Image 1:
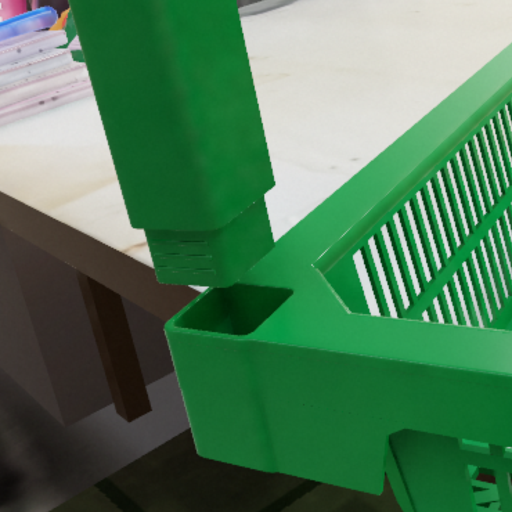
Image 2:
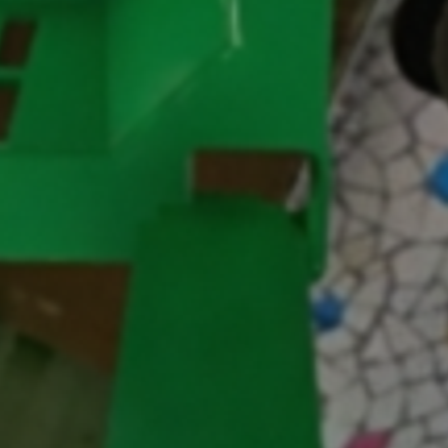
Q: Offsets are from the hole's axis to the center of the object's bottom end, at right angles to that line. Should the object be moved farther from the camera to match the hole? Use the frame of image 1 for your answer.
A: No
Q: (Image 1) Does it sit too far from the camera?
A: Yes.
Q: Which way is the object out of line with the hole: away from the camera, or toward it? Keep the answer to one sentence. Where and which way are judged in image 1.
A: It is out of line away from the camera.
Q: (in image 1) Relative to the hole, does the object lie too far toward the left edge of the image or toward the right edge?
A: It lies too far toward the left edge.
